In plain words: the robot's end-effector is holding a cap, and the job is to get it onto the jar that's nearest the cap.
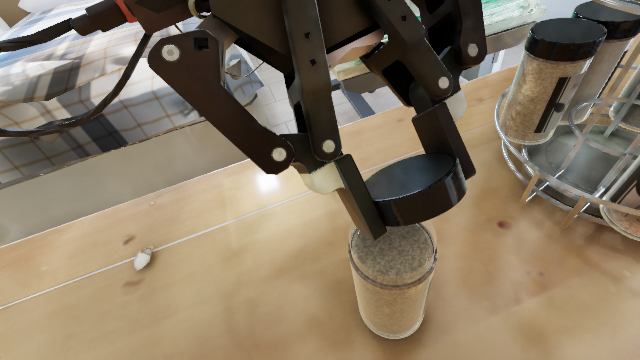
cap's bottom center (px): (414, 198)
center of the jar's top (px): (391, 234)
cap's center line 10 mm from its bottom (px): (406, 179)
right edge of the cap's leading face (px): (466, 184)
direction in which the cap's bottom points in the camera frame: [0.42, 0.87, 0.26]
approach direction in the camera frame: [0.17, 0.68, 0.72]
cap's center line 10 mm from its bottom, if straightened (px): (415, 183)
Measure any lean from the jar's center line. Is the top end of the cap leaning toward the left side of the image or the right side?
Left side
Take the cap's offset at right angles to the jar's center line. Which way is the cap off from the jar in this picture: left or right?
right
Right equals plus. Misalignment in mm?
9.2 mm
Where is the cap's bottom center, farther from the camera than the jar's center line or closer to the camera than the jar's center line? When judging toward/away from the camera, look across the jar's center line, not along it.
farther
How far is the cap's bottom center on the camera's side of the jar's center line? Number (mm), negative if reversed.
-11.5
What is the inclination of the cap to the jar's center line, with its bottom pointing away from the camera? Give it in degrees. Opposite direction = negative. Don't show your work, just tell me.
-23.7
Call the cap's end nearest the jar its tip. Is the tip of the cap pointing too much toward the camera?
Yes
